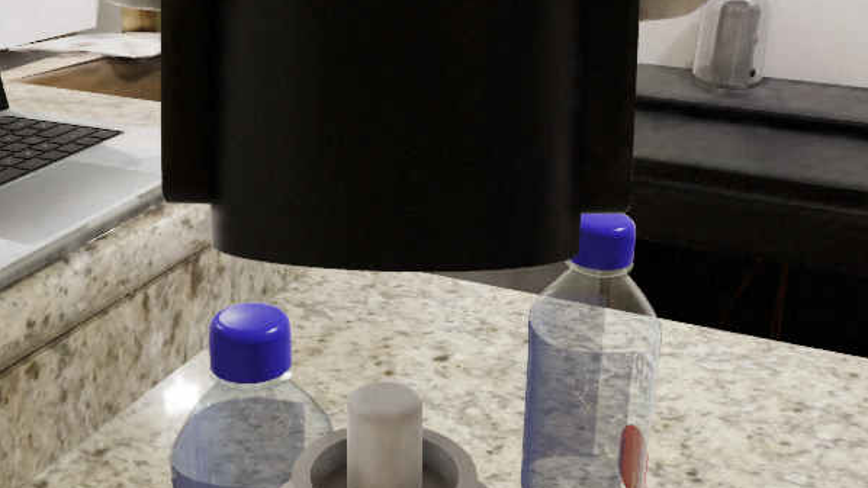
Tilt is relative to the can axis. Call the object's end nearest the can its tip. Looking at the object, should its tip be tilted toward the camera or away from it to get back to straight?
away
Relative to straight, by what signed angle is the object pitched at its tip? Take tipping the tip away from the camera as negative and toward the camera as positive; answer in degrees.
+15°
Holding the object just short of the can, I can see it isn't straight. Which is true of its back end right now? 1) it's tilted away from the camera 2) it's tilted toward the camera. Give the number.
1
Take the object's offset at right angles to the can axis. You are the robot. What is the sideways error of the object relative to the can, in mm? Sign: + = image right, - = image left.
+1.4 mm
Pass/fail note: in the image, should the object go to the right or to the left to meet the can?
To the left
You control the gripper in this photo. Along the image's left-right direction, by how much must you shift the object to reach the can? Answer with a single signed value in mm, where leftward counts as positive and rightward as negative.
+1.4 mm
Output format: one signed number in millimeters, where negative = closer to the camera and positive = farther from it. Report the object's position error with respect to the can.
-6.2
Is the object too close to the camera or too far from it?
Too close
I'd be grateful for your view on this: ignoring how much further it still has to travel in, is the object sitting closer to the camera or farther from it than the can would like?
closer
